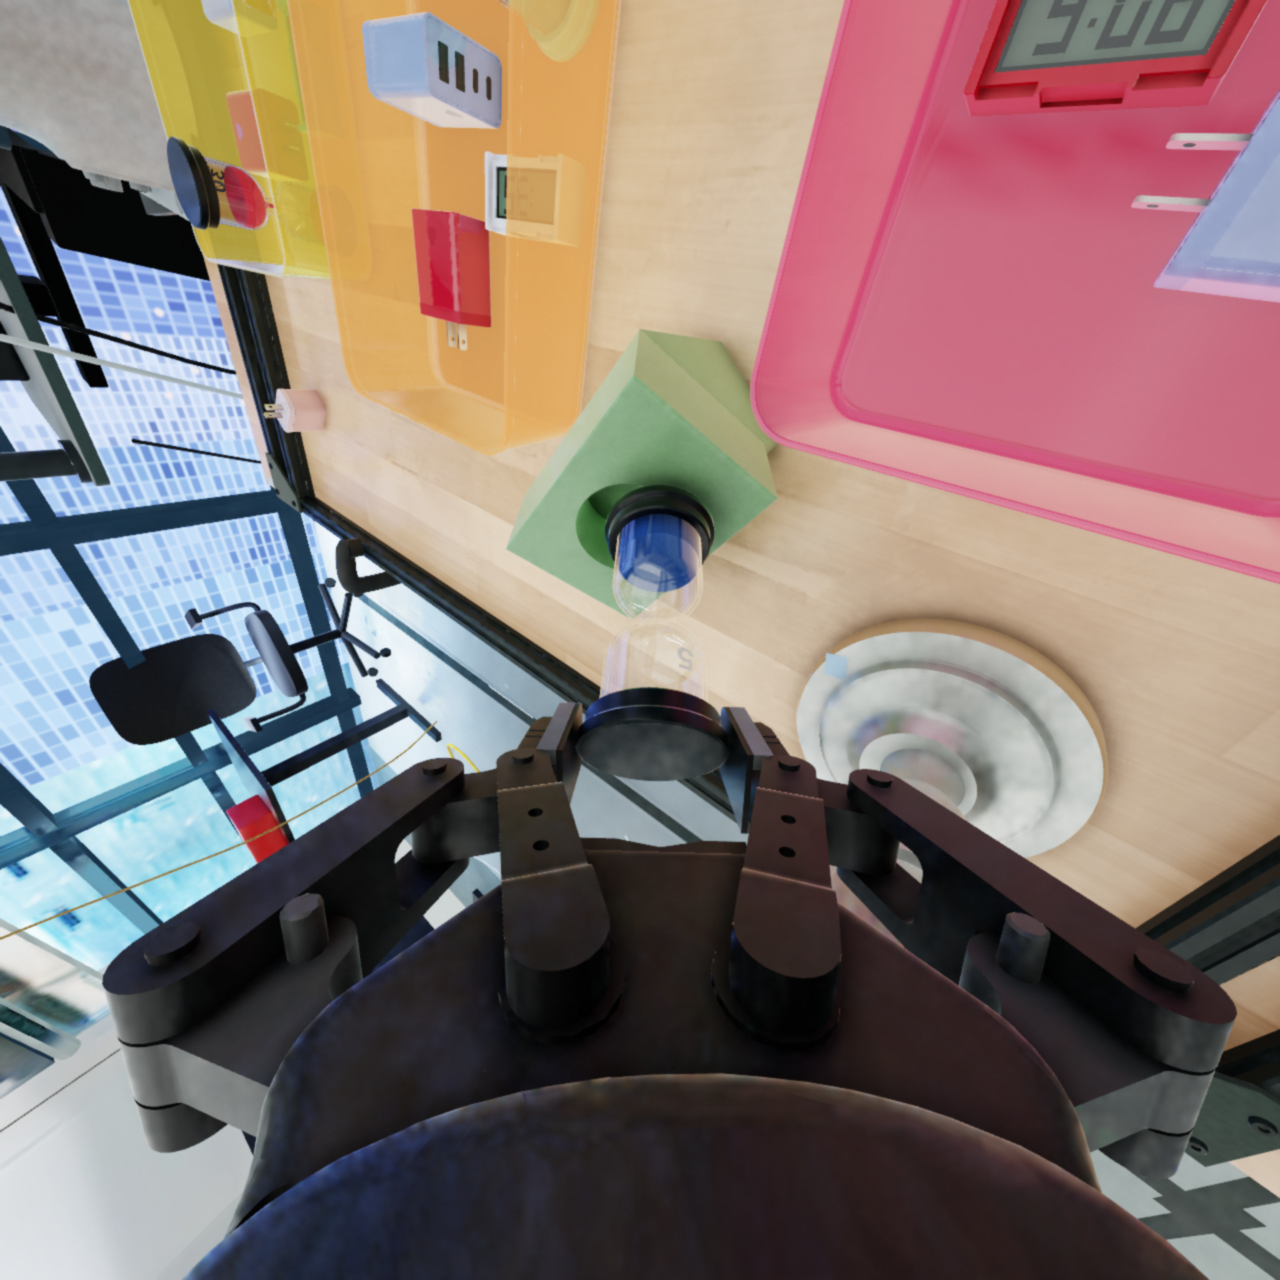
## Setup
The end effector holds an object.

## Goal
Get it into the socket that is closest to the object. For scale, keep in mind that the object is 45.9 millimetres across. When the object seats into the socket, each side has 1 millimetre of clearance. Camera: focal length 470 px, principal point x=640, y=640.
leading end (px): x=659, y=529
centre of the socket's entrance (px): x=628, y=531
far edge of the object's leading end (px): x=655, y=567
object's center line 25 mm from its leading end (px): x=658, y=571
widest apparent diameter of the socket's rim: 107 px
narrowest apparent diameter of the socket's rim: 87 px
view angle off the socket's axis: 37.3°

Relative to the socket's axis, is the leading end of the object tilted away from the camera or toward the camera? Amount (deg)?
3.6° toward

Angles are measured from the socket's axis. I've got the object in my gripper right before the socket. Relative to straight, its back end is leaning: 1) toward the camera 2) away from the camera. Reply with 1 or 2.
2

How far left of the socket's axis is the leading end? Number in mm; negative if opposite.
-13.4

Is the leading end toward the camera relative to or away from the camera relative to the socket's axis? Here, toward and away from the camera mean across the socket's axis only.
toward

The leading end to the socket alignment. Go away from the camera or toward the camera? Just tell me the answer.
away
